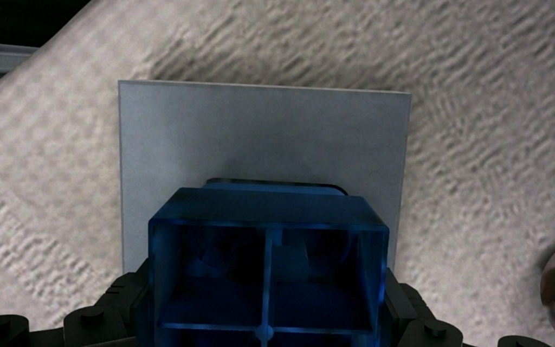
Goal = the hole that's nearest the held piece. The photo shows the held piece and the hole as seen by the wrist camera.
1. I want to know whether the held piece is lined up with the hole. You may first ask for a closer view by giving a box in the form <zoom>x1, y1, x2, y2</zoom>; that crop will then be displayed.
<zoom>110, 67, 390, 347</zoom>
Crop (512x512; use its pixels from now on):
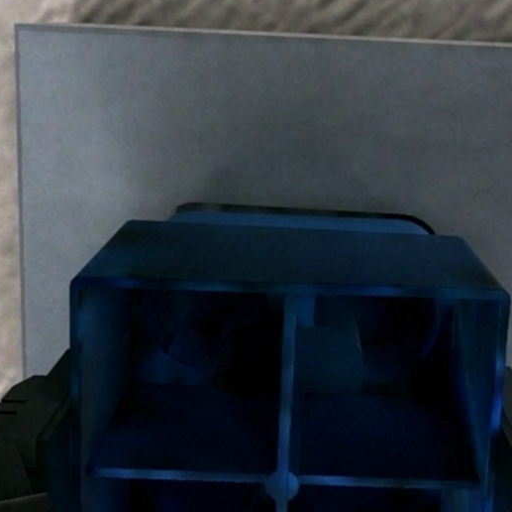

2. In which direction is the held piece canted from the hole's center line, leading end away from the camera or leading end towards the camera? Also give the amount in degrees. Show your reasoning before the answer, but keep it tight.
If it were straight, the held piece would be seen about 23° from end-on
It's seen about 20° from end-on
Its tail end leans 23 - 20 = 3° towards the camera, so its leading end points away from the camera
Answer: away, 3°

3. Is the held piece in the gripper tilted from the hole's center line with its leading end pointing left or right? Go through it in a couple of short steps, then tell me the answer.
Leading end at x=290, y=356
50 mm back along its center line: x=283, y=469
If it were straight, that would be at x=263, y=479
The difference has a component of 17.4 px right
At about 6.47 px/mm, that's 17.4 / 6.47 = 2.7 mm
Its tail end leans asin(2.7 / 50) = 3° that way, so its leading end points left
Answer: left

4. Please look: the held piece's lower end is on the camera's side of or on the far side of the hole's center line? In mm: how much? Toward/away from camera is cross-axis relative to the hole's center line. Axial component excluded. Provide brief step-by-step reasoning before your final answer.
Leading end at x=290, y=356, hole at x=292, y=347
Gap along the axis ≈ 3.9 mm
Pushed straight in, it lands at x=292, y=349
Its miss has a component of 1.7 px away from the camera
Scale that way ≈ 4.37 px/mm
Offset = 1.7 / 4.37 = 0.4 mm
Answer: far side, 0.4 mm
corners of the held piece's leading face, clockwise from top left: x=151, y=209, x=440, y=220, x=422, y=495, x=149, y=484
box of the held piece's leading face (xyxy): [149, 209, 440, 495]
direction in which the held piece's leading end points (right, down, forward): [0.01, -0.17, 0.99]
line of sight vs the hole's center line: 22°
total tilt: 4°
